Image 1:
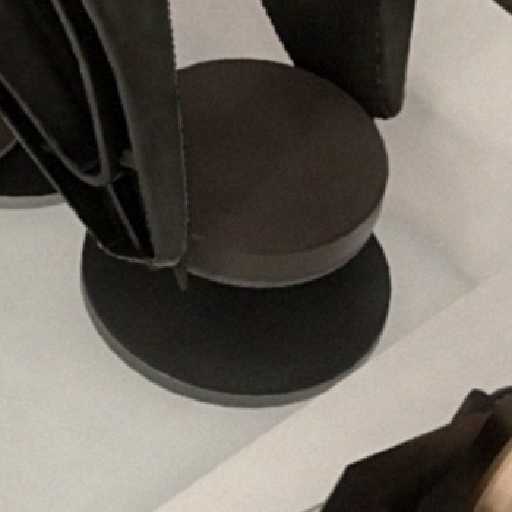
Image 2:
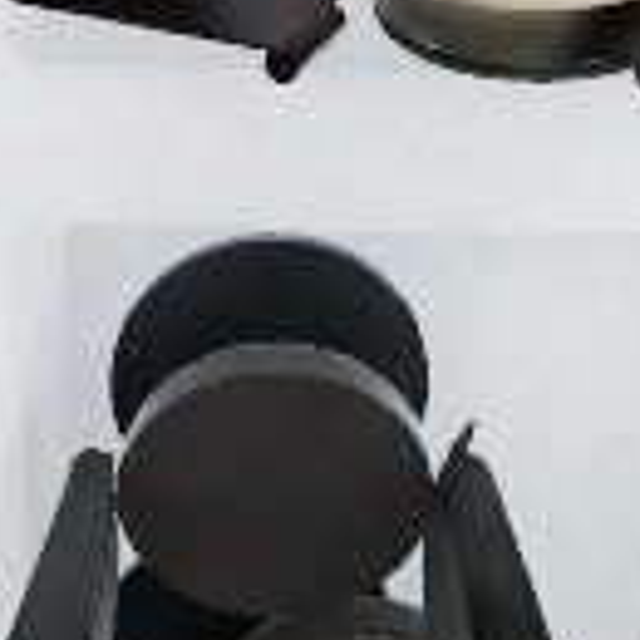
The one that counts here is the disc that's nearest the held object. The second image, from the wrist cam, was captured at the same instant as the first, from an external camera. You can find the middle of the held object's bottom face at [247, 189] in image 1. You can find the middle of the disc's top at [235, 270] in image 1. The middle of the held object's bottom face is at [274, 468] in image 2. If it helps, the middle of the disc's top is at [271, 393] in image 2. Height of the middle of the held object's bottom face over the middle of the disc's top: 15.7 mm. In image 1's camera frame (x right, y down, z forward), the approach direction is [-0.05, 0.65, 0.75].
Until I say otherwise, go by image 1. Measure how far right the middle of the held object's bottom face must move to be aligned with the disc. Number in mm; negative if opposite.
0.1
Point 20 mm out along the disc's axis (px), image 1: [252, 167]
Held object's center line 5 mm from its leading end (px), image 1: [252, 162]
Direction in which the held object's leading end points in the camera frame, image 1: [-0.07, 0.66, 0.75]
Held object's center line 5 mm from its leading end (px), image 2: [274, 495]
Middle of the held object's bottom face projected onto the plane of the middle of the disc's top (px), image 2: [271, 394]
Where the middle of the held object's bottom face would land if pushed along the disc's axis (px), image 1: [235, 269]

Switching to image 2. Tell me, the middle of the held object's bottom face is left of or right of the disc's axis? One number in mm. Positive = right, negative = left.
0.0
